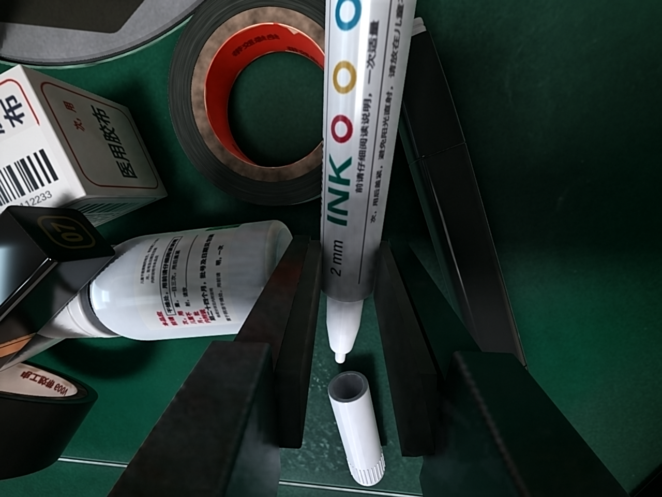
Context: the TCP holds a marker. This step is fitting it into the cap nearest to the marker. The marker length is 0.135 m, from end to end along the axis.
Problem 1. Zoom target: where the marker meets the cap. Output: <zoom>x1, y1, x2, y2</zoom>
<zoom>220, 280, 420, 480</zoom>
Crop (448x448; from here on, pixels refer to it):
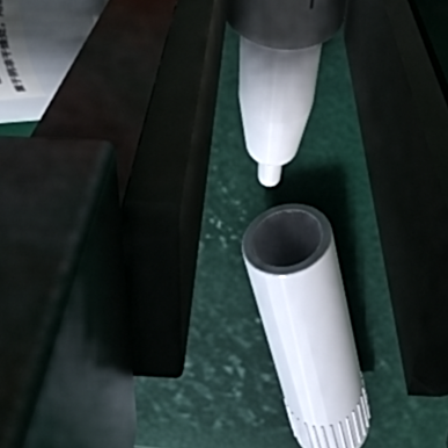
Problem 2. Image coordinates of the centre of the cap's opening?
[286, 236]
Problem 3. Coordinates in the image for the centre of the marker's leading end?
[268, 181]
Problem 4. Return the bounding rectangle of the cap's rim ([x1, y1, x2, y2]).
[252, 210, 321, 266]
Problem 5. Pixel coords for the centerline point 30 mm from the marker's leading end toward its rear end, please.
[282, 25]
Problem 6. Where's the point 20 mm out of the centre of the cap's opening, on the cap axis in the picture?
[260, 132]
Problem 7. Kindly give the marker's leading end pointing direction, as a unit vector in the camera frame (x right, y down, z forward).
[-0.04, 0.85, 0.52]
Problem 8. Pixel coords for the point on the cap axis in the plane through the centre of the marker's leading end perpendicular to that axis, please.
[269, 167]
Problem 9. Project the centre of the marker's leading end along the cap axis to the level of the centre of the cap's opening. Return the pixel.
[286, 252]
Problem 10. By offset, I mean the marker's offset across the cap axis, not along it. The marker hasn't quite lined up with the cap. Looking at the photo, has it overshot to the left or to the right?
It has overshot to the left.
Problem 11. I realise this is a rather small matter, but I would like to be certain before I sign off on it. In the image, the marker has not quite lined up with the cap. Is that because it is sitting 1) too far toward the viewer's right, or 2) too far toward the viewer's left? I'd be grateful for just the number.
2
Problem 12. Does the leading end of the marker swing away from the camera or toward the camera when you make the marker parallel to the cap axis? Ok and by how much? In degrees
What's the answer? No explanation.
Toward, 15 deg
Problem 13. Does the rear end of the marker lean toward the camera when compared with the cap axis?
Yes
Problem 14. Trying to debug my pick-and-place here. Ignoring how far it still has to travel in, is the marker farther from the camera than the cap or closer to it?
Closer
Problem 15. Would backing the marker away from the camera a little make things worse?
No
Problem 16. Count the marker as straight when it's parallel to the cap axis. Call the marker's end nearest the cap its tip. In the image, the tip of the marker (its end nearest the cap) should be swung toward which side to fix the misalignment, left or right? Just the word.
right
